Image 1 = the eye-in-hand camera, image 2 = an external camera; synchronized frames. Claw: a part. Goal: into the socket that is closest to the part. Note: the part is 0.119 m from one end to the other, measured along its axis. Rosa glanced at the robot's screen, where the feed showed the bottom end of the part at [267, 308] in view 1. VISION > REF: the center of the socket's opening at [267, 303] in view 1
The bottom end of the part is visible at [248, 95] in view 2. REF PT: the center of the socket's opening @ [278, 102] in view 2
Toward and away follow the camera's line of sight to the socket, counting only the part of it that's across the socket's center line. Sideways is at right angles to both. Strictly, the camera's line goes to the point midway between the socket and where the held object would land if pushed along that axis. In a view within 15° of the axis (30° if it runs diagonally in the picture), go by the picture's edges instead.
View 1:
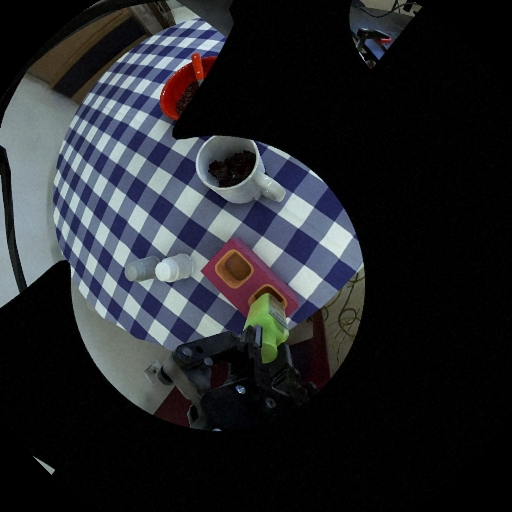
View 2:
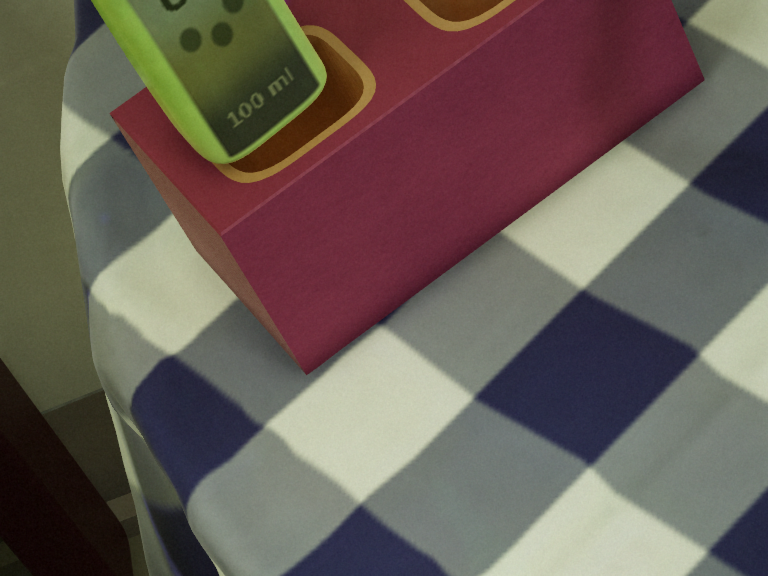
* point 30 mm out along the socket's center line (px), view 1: [265, 310]
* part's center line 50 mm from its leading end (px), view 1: [266, 324]
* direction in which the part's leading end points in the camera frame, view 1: [0.06, -0.11, 0.99]
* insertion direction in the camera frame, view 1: [0.13, -0.09, 0.99]
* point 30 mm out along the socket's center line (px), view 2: [232, 22]
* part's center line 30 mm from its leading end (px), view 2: [197, 21]
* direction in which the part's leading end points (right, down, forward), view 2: [0.39, 0.58, 0.71]
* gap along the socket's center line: 3.1 mm
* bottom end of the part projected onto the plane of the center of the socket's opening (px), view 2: [253, 103]
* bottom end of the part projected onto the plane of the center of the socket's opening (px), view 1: [267, 308]
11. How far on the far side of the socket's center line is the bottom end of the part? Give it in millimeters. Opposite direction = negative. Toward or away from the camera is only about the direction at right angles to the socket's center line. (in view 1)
7.5
